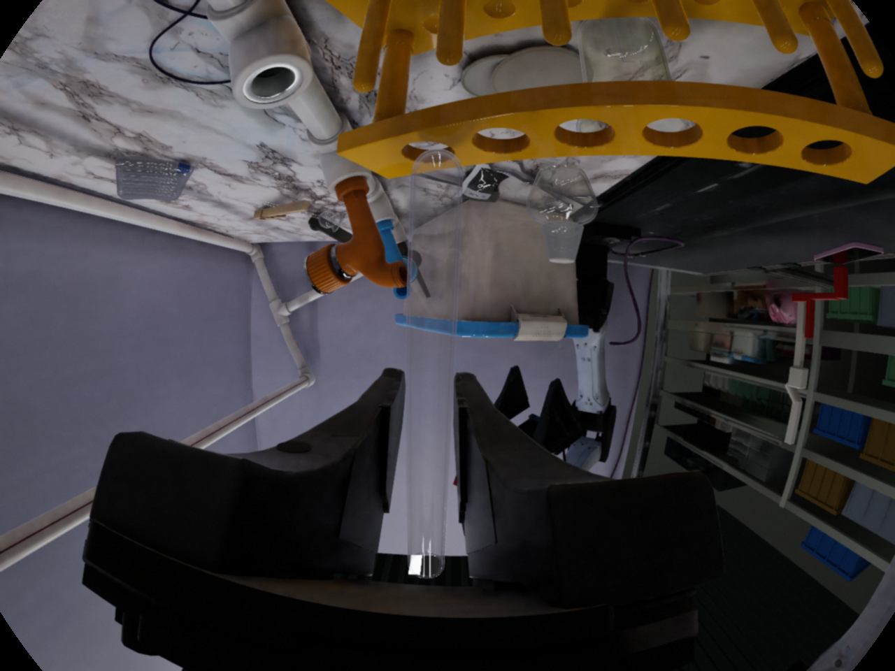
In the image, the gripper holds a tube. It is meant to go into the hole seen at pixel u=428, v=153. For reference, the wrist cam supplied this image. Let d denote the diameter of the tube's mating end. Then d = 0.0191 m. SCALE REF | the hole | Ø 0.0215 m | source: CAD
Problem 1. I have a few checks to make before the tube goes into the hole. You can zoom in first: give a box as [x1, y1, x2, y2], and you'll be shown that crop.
[310, 120, 550, 360]
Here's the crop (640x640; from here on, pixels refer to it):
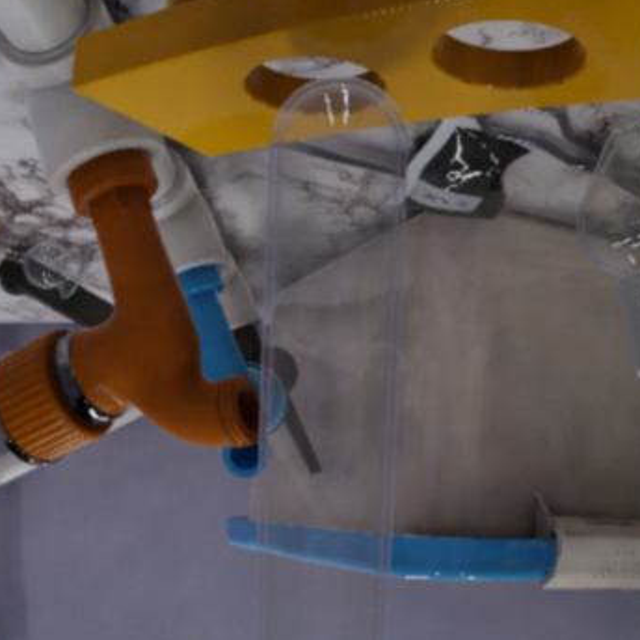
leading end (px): [342, 78]
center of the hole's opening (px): [315, 87]
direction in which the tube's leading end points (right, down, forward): [0.04, -0.97, -0.22]
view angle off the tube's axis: 73.4°
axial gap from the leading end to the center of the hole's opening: 4.0 mm
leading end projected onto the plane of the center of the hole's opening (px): [343, 54]
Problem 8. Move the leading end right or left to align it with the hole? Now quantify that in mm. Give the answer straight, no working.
left, 4.0 mm
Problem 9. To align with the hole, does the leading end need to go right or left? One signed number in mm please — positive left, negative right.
4.0
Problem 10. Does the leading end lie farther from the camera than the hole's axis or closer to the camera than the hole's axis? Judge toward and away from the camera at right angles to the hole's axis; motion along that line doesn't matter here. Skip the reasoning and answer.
closer
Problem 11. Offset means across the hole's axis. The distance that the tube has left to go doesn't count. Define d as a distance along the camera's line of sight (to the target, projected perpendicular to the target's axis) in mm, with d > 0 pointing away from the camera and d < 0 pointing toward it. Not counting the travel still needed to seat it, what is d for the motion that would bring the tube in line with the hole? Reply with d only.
12.7
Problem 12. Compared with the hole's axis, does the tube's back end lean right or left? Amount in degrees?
right, 0.7°
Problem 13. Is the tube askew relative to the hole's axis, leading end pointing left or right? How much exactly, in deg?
left, 0.7°
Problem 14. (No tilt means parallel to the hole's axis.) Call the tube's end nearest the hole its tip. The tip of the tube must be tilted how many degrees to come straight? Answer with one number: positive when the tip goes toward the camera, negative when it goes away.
-8.6°
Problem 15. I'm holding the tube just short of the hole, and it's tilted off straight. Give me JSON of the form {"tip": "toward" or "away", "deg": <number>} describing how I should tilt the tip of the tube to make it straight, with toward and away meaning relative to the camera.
{"tip": "away", "deg": 8.6}
